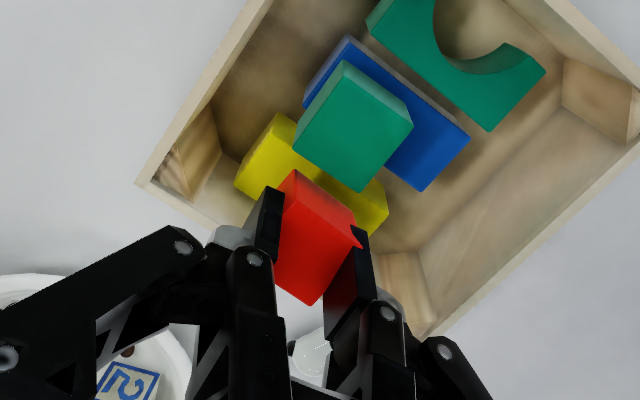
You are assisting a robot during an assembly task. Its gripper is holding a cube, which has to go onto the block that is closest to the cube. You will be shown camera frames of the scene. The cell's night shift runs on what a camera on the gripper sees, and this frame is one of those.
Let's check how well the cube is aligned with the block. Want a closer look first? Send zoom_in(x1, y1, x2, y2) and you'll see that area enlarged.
zoom_in(170, 60, 450, 340)
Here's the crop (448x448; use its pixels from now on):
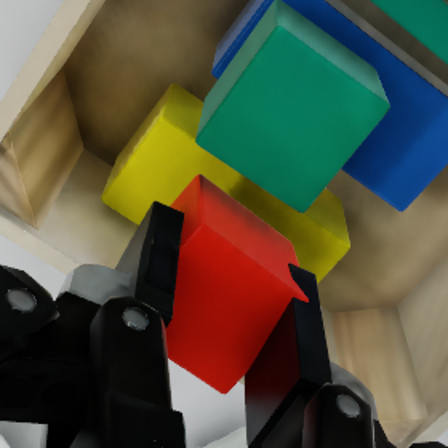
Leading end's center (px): (209, 250)
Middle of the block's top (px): (226, 224)
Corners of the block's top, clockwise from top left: (161, 114), (352, 247), (284, 322), (97, 201)
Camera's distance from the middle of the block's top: 21.3 cm
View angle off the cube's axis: 25.5°
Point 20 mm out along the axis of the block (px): (223, 261)
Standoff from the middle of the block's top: 17.8 mm
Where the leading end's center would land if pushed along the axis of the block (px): (213, 217)
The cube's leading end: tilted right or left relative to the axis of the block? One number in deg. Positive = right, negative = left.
-5.2
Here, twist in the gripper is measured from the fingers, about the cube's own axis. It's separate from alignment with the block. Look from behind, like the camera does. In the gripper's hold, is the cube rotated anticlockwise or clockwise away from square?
It's rotated clockwise by 11.8 degrees.
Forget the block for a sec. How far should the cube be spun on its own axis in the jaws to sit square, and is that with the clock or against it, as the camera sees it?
11.8 degrees against the clock
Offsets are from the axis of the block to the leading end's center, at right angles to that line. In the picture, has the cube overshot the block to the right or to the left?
It has overshot to the left.
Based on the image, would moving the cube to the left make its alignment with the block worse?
Yes
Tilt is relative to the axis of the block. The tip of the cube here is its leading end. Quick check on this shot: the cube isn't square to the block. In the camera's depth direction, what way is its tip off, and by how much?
Away from the camera, 3.1°
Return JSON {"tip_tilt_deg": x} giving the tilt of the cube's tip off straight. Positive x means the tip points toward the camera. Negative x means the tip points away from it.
{"tip_tilt_deg": -3.1}
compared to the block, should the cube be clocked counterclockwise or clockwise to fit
counterclockwise
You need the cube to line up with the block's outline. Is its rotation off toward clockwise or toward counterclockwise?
It's off toward clockwise.
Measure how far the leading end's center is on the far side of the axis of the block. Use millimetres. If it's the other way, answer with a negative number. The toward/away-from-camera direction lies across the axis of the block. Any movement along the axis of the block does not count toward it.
-1.5
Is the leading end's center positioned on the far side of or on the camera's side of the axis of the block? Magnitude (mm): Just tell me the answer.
Camera's side, 1.5 mm
